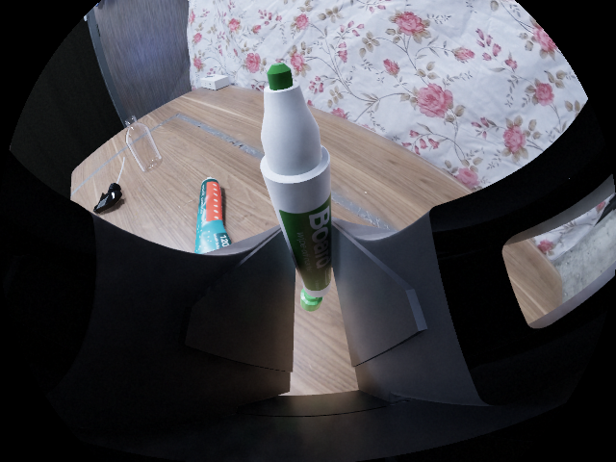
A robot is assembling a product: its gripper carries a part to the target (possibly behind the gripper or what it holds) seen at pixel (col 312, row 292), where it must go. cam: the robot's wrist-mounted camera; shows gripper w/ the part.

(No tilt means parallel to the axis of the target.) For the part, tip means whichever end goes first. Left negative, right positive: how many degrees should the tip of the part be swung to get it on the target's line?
-8°
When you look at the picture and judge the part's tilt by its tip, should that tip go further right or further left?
The tip should go further left.
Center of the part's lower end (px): [317, 284]
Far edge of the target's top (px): [314, 285]
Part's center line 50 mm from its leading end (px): [310, 244]
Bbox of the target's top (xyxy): [305, 285, 320, 299]
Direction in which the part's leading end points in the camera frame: [0.10, 0.55, 0.83]
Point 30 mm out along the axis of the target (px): [315, 277]
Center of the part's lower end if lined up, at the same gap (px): [314, 282]
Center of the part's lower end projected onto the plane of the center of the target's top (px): [315, 293]
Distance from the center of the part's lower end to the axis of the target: 2.3 mm
